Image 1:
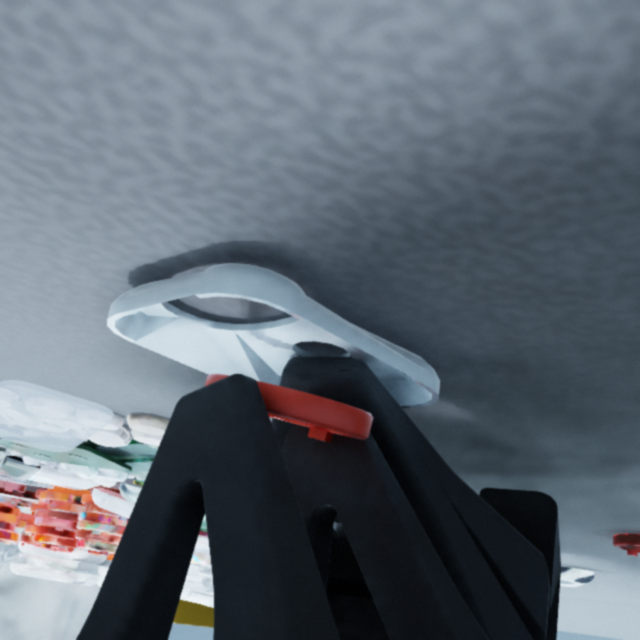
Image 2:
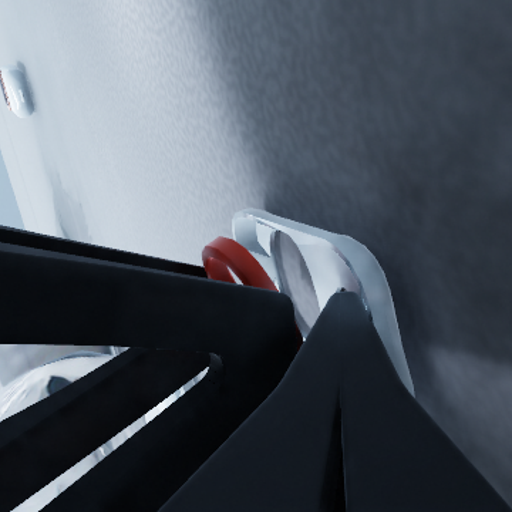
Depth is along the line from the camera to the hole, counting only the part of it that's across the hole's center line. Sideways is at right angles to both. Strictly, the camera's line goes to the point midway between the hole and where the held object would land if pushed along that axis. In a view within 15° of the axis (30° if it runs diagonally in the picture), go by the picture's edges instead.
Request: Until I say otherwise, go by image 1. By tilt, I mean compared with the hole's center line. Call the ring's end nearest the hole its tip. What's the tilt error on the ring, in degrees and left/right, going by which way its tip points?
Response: 6° right

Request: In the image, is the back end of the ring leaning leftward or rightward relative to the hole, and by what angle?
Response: Leftward, 6°

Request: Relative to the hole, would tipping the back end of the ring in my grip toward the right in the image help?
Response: Yes

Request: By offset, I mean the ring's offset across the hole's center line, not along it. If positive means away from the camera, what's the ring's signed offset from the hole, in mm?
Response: -5.1 mm

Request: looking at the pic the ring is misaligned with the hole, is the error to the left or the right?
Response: to the right

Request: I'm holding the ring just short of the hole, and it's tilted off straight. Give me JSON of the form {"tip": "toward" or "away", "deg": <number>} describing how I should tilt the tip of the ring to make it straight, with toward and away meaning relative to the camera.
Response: {"tip": "away", "deg": 12}
